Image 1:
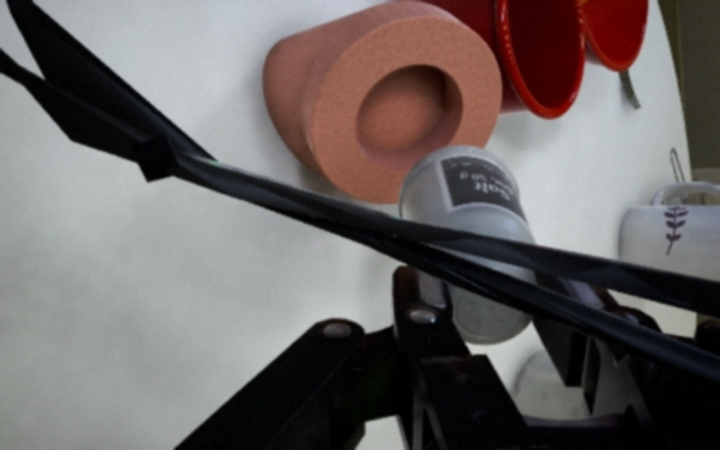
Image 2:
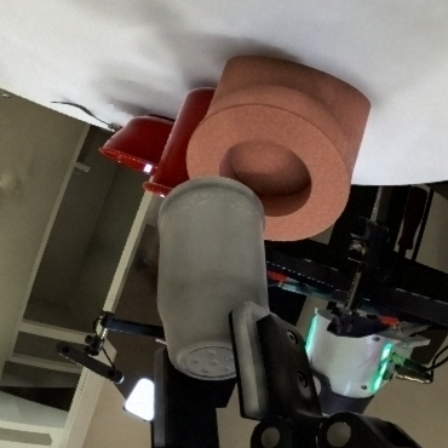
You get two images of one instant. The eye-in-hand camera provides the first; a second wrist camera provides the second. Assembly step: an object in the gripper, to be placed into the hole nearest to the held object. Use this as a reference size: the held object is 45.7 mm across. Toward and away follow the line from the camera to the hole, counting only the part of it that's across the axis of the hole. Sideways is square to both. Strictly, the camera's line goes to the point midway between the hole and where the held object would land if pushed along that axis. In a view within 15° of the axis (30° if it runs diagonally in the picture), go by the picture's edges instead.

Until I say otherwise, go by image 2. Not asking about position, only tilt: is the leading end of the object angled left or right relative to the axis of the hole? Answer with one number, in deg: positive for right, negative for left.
-18

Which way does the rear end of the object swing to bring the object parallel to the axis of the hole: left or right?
Left

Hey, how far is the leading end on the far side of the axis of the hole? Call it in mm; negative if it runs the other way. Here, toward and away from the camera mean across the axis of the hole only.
-3.4

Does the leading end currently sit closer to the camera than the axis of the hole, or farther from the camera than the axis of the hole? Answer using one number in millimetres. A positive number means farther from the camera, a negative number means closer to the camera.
-3.4

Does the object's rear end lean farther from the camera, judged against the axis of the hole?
No

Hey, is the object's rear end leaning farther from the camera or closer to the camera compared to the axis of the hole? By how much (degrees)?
Closer, 12°

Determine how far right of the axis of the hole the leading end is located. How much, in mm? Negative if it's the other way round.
-14.1
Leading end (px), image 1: (457, 200)
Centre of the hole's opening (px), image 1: (410, 120)
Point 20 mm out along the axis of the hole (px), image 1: (428, 142)
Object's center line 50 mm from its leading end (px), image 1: (476, 267)
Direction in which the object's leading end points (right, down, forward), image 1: [0.03, -0.46, 0.89]
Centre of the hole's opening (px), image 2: (264, 180)
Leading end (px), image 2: (211, 218)
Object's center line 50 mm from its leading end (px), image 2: (212, 308)
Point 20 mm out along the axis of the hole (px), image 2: (253, 205)
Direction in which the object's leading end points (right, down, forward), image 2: [-0.02, -0.50, 0.87]
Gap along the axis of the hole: 42.5 mm
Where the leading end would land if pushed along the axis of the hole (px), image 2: (241, 163)
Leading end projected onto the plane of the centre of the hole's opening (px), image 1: (416, 147)
